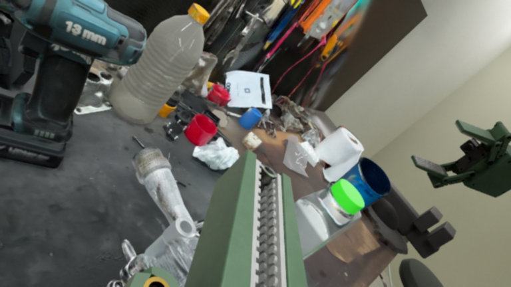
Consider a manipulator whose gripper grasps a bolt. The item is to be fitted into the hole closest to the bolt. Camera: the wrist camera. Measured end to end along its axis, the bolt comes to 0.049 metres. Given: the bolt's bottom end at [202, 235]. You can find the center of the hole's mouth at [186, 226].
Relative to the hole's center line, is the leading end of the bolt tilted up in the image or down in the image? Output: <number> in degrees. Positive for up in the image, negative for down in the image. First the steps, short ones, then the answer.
Leading end at [202, 235]
30 mm back along its center line: [241, 197]
If it were straight, that would be at [242, 198]
The difference has a component of 1.4 px up in the image
At about 2.29 px/mm, that's 1.4 / 2.29 = 0.6 mm
Its tail end leans asin(0.6 / 30) = 1° that way, so its leading end points down in the image
Answer: -1

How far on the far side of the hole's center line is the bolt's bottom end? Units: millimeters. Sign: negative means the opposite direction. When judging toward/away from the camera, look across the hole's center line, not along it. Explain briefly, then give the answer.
Leading end at [202, 235], hole at [186, 226]
Gap along the axis ≈ 1.5 mm
Pushed straight in, it lands at [200, 236]
Its miss has a component of 4.0 px farther from the camera
Scale that way ≈ 1.47 px/mm
Offset = 4.0 / 1.47 = 2.7 mm
Answer: 2.7

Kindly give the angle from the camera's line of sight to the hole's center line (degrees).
48 degrees

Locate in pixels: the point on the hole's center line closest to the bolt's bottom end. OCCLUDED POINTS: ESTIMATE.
[188, 224]
